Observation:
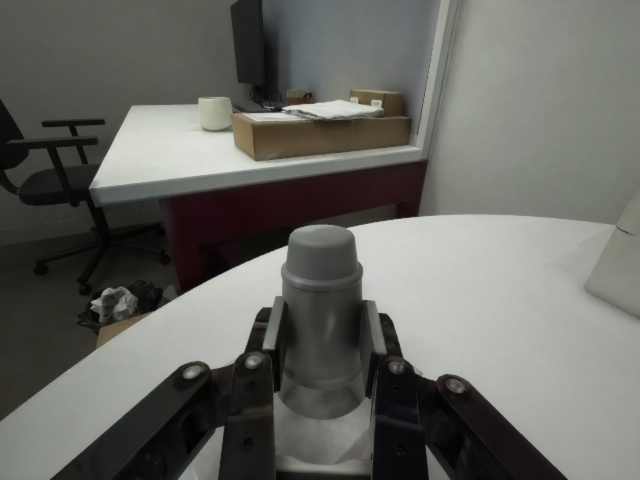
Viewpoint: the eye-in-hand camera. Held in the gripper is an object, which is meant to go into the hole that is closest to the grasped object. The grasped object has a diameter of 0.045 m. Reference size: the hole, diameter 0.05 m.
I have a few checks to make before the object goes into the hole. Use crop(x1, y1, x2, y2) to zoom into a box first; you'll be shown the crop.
crop(160, 160, 480, 480)
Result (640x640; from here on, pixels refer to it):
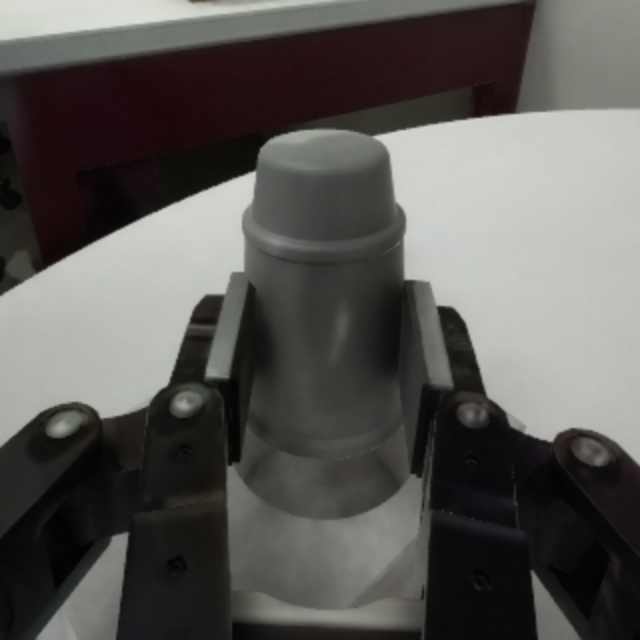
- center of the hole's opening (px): (323, 422)
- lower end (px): (324, 394)
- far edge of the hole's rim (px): (325, 349)
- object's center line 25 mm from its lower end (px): (325, 311)
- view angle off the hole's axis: 37.8 deg
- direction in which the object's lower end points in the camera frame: [-0.01, 0.94, 0.33]
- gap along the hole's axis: 6 mm
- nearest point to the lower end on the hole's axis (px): (323, 408)
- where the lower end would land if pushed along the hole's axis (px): (323, 409)
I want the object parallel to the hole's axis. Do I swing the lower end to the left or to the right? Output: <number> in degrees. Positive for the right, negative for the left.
-0.6
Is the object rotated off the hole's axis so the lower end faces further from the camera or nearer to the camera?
nearer
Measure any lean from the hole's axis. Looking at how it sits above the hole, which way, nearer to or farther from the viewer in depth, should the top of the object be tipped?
Toward the viewer
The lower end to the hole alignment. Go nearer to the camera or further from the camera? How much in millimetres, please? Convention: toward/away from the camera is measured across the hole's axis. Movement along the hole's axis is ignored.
4 mm nearer
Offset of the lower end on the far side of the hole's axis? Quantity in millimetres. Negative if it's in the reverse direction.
4
